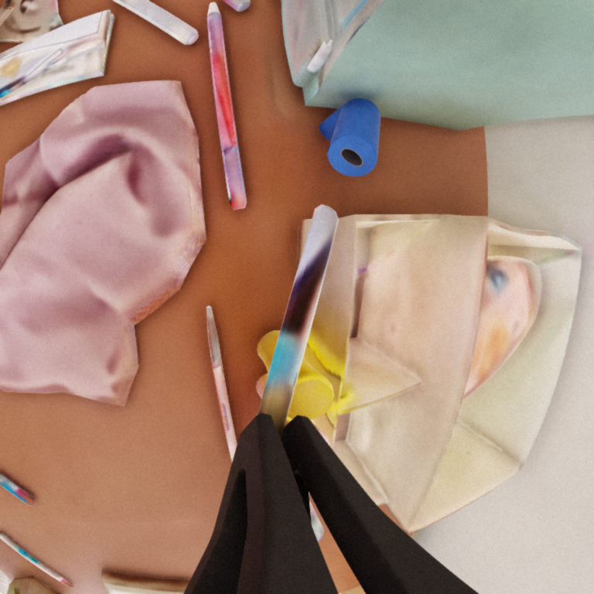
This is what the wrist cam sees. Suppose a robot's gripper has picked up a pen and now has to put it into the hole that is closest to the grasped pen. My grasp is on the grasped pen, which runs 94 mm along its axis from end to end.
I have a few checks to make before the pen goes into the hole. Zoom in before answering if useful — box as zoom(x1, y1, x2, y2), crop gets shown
zoom(270, 130, 490, 350)
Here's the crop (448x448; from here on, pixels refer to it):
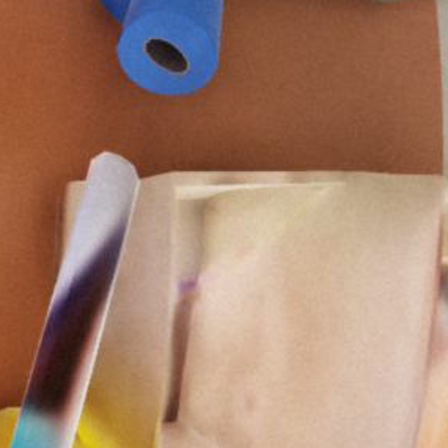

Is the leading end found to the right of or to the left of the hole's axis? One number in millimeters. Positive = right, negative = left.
-4.1

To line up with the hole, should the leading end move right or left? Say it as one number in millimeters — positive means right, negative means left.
4.1

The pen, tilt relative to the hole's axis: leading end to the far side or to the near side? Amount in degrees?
near side, 14.8°

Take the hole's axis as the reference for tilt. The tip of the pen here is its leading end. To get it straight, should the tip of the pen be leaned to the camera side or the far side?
Lean it 14.8° to the far side.

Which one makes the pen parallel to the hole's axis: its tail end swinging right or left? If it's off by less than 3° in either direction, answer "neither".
neither
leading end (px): (118, 160)
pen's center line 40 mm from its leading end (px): (55, 401)
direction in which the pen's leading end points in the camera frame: [0.26, -0.94, 0.22]
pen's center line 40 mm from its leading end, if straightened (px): (61, 381)
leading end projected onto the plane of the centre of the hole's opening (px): (147, 49)
